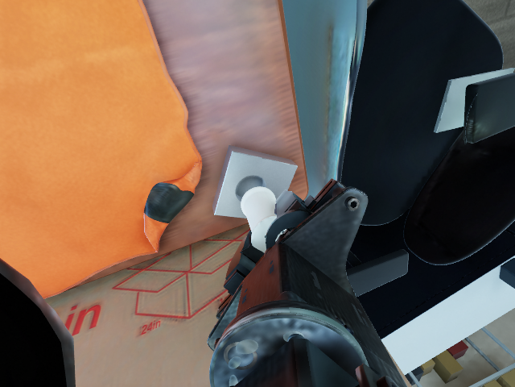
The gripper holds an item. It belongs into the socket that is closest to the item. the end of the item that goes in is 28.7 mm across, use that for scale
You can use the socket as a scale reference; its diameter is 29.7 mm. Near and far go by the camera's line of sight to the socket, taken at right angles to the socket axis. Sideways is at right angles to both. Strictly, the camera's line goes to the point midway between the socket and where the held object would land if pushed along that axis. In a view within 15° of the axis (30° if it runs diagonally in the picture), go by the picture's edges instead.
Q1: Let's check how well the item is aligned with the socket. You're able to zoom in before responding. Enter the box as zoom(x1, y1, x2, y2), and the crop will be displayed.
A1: zoom(200, 140, 320, 260)
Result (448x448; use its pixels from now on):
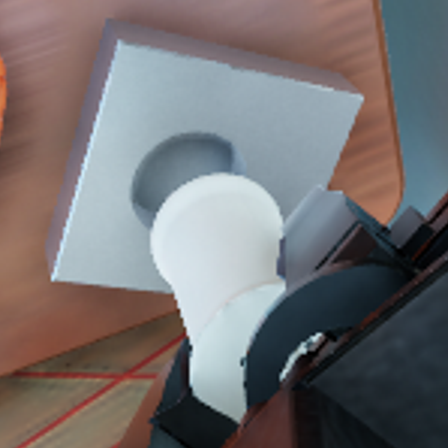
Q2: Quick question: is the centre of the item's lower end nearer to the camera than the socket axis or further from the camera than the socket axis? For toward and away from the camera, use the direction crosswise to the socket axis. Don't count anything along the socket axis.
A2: Nearer
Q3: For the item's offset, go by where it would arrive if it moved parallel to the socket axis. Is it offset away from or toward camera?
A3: Toward
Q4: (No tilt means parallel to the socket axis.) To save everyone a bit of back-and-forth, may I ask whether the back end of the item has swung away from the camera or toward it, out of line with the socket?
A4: Toward
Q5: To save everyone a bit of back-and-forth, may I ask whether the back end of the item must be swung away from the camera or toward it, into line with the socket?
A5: Away
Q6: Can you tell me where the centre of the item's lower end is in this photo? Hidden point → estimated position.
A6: (216, 234)
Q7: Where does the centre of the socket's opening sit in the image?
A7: (190, 187)
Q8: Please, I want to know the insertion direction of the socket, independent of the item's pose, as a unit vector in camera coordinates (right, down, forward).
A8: [-0.27, -0.48, 0.83]
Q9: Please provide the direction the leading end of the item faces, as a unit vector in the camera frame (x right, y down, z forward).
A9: [-0.21, -0.40, 0.89]
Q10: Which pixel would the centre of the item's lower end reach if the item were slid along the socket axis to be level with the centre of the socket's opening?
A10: (184, 175)
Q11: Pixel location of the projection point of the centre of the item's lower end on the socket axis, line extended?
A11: (221, 246)
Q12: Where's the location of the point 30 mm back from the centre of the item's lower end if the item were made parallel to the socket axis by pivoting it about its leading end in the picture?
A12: (260, 317)
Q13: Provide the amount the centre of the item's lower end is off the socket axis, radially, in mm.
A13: 3.6 mm
